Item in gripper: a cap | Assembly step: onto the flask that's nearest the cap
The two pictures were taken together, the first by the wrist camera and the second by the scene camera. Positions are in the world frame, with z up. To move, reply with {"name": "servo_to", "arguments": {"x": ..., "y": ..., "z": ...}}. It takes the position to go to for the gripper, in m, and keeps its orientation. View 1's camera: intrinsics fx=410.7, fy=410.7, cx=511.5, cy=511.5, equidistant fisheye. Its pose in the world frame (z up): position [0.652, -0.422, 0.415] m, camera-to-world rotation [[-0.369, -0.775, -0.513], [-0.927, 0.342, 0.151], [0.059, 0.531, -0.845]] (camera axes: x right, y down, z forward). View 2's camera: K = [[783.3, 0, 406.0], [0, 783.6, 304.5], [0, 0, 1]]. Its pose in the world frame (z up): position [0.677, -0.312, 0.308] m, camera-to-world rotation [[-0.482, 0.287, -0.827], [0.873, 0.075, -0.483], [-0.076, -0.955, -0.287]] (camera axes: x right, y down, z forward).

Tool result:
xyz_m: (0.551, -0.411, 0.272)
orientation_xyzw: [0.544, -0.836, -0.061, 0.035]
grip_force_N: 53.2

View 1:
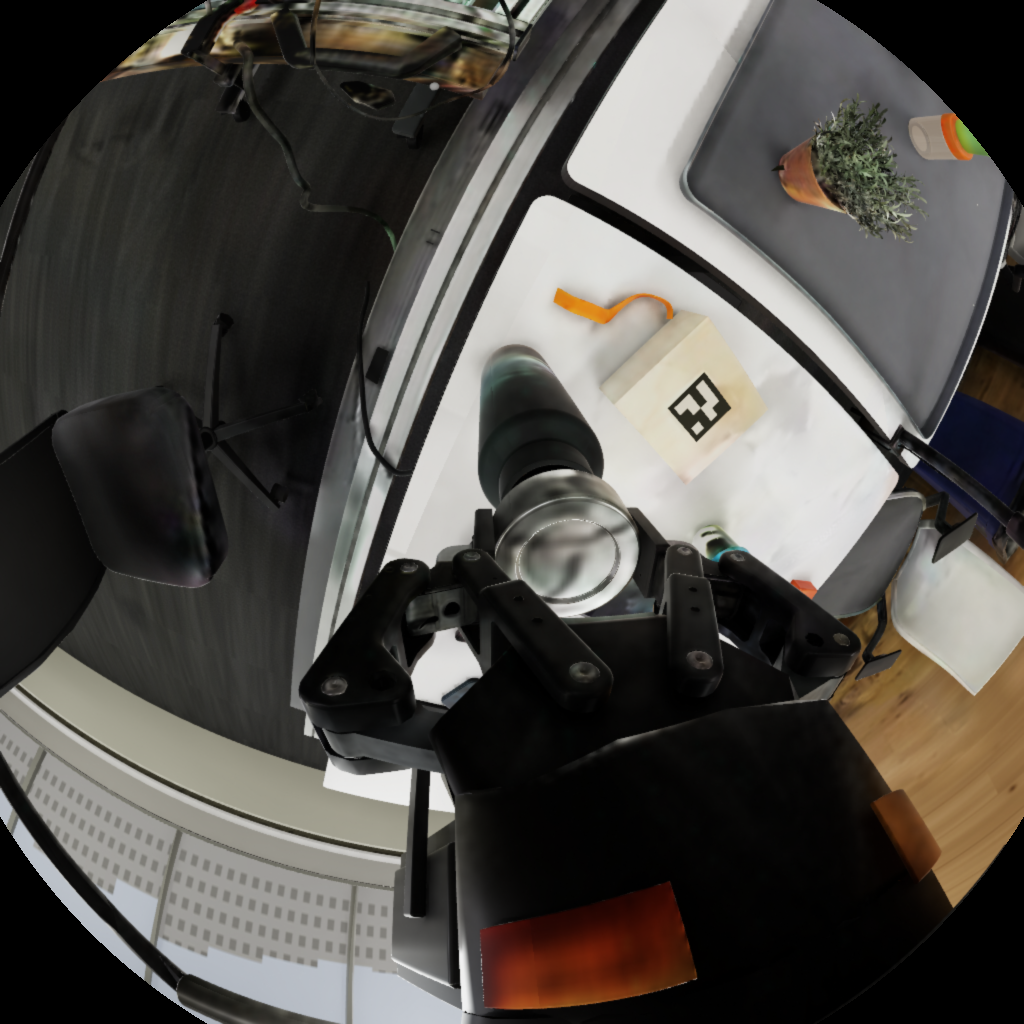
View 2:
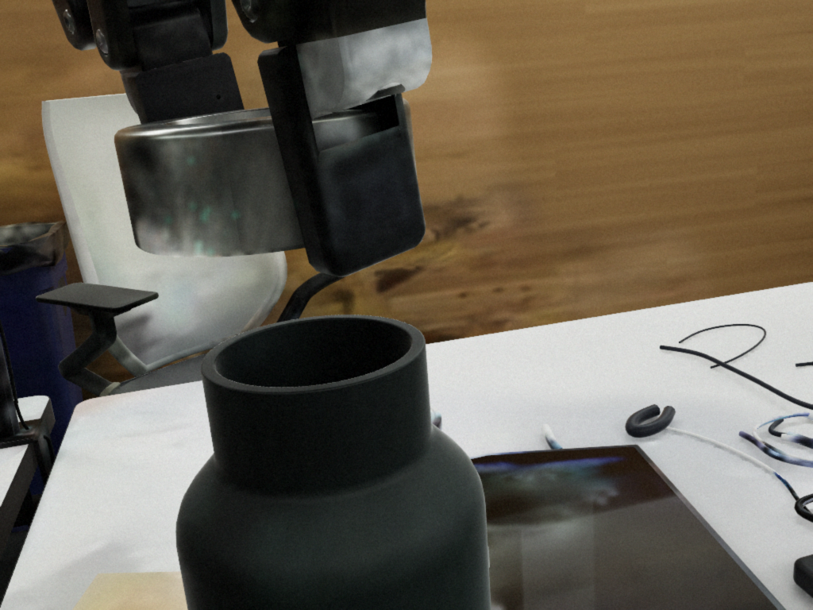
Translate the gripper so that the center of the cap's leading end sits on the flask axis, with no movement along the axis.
{"name": "servo_to", "arguments": {"x": 0.546, "y": -0.410, "z": 0.272}}
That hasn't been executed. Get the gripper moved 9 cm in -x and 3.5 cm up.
{"name": "servo_to", "arguments": {"x": 0.461, "y": -0.411, "z": 0.307}}
